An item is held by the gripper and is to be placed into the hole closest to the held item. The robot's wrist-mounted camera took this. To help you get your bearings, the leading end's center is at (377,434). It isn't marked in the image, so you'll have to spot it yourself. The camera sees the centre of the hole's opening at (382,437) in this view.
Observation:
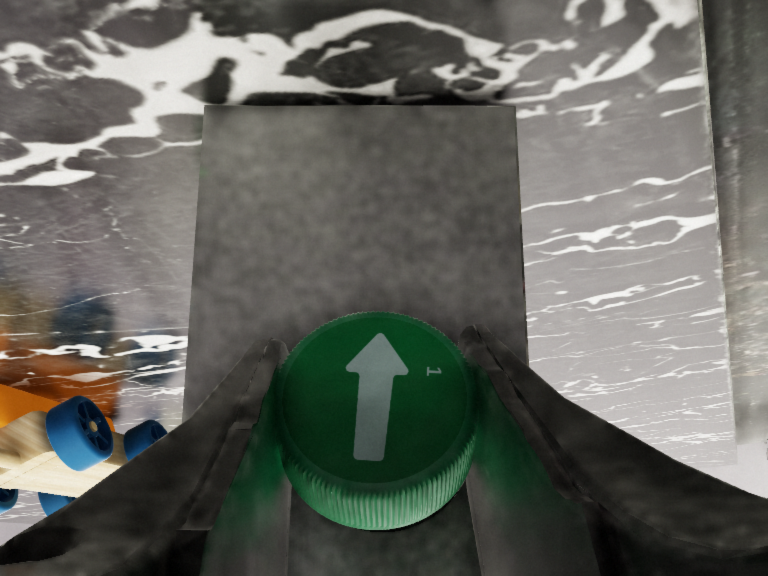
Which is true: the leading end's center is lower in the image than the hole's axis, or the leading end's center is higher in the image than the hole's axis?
Lower
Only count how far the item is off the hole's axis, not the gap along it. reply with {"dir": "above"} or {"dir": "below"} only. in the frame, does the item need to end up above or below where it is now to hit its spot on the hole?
{"dir": "above"}
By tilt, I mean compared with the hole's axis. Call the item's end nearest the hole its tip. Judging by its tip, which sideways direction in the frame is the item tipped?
Right
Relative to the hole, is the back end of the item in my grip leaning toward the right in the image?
No
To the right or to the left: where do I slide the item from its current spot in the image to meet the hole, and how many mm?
To the right, 0.8 mm
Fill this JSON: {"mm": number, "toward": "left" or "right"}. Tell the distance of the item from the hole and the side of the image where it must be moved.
{"mm": 0.8, "toward": "right"}
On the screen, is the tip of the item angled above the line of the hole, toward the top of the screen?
No
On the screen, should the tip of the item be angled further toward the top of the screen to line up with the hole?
Yes
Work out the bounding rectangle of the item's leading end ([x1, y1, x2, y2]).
[279, 349, 475, 530]
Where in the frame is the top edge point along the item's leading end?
(378,349)
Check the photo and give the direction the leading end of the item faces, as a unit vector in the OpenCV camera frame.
[0.02, 0.56, 0.83]
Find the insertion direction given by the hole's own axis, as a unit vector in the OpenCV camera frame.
[0.00, 0.32, 0.95]
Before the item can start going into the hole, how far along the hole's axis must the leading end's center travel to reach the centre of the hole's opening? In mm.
Unclear from nearly end-on: roughly 13 to 31 mm. A side view would help.
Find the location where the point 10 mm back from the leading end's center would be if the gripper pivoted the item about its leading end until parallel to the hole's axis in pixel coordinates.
(377,422)
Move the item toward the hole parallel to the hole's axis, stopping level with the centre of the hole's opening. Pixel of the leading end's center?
(377,456)
